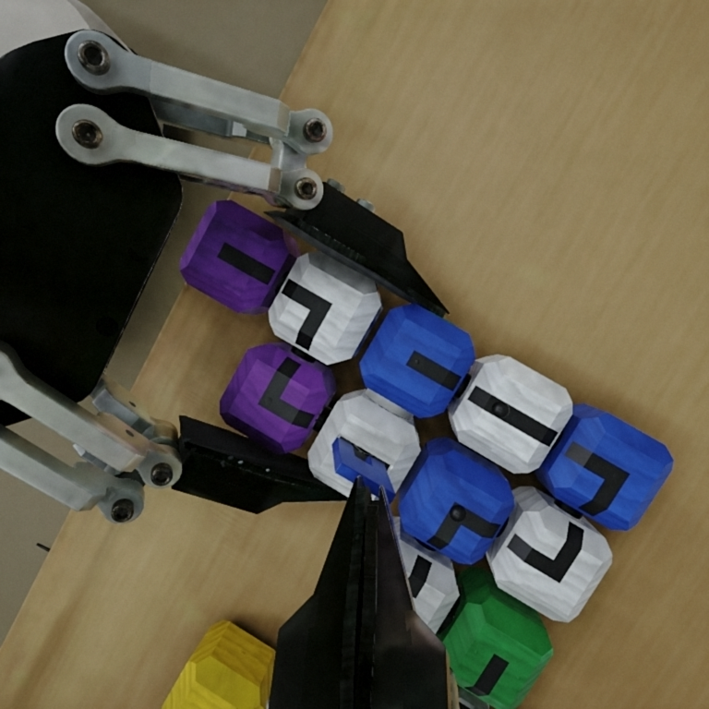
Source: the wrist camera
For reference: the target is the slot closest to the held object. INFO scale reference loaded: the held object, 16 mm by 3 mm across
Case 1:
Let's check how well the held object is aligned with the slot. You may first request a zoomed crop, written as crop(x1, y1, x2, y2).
crop(300, 360, 430, 490)
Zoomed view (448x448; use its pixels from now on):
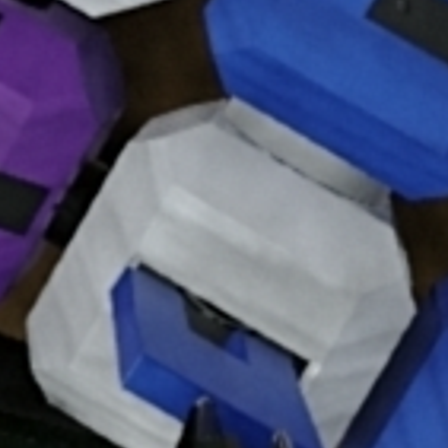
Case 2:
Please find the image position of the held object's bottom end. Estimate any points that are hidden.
(197, 314)
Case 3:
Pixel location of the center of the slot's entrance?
(213, 331)
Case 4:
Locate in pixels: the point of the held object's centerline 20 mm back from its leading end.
(222, 413)
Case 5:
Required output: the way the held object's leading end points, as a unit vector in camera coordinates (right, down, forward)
[-0.08, -0.15, 0.98]
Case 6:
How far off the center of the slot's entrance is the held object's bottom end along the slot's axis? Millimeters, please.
Unclear from nearly end-on: about 0 to 14 mm. A side view would help.
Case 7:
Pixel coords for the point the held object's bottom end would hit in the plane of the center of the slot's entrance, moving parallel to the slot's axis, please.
(202, 301)
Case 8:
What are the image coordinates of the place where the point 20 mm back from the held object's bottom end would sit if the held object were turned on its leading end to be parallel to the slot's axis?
(171, 383)
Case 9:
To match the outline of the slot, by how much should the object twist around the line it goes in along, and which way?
Anticlockwise, 3°.
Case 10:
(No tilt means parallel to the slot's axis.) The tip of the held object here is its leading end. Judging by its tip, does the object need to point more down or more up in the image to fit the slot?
down
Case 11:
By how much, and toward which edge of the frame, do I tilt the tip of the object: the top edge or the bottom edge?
6° toward the bottom edge
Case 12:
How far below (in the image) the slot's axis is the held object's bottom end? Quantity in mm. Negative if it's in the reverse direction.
-2.5
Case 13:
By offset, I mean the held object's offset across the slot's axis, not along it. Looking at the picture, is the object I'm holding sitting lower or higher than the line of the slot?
higher
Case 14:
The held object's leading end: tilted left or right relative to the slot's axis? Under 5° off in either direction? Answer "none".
Left
